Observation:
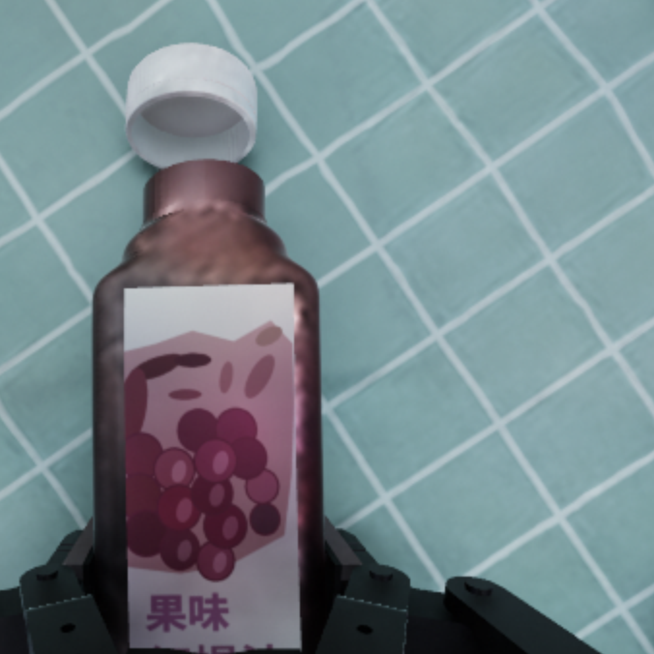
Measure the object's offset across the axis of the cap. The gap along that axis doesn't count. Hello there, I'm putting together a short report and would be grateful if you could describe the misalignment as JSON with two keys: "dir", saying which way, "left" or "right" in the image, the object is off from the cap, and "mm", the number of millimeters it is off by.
{"dir": "right", "mm": 4.5}
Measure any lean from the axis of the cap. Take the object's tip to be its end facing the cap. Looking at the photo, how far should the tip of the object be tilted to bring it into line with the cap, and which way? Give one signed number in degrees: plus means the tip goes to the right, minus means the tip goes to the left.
3°
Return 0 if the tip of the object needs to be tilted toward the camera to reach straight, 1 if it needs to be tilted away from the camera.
0
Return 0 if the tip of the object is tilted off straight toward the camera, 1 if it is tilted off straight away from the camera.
1
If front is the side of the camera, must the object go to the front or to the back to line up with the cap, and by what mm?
To the back, 8.1 mm.
